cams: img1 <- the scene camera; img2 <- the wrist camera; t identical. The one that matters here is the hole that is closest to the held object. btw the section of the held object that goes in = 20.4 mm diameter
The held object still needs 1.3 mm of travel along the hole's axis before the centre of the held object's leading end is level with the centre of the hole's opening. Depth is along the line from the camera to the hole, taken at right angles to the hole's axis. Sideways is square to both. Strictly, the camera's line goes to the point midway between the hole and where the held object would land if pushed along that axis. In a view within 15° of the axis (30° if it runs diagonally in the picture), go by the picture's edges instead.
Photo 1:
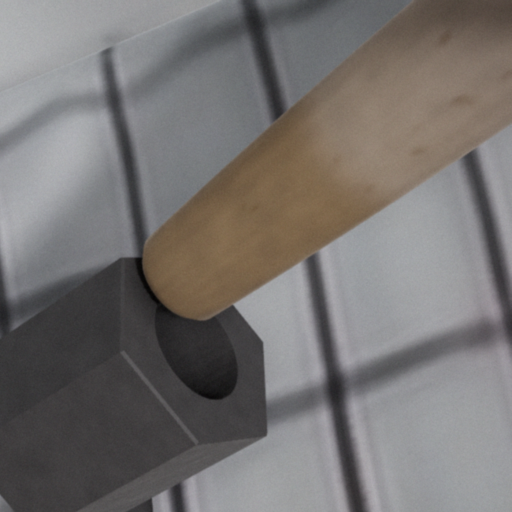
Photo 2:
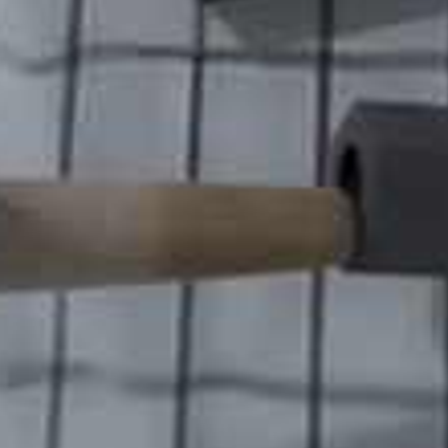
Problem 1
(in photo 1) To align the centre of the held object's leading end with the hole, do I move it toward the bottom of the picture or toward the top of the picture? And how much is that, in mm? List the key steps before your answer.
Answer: Leading end at (169, 285), hole at (196, 346)
Gap along the axis ≈ 1.3 mm
Pushed straight in, it lands at (164, 288)
Its miss has a component of 66.1 px toward the top of the picture
Scale that way ≈ 5.58 px/mm
Offset = 66.1 / 5.58 = 11.8 mm
=> 11.8 mm down
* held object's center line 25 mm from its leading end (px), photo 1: (269, 209)
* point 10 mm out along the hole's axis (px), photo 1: (237, 321)
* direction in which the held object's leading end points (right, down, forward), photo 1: [-0.62, 0.49, 0.61]
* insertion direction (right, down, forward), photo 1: [-0.65, 0.42, 0.64]
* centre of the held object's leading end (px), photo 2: (349, 227)
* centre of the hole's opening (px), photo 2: (347, 186)
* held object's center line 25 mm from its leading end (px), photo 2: (242, 229)
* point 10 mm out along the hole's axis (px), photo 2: (307, 184)
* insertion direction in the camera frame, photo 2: [0.99, 0.06, 0.12]
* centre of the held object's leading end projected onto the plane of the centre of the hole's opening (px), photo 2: (354, 228)
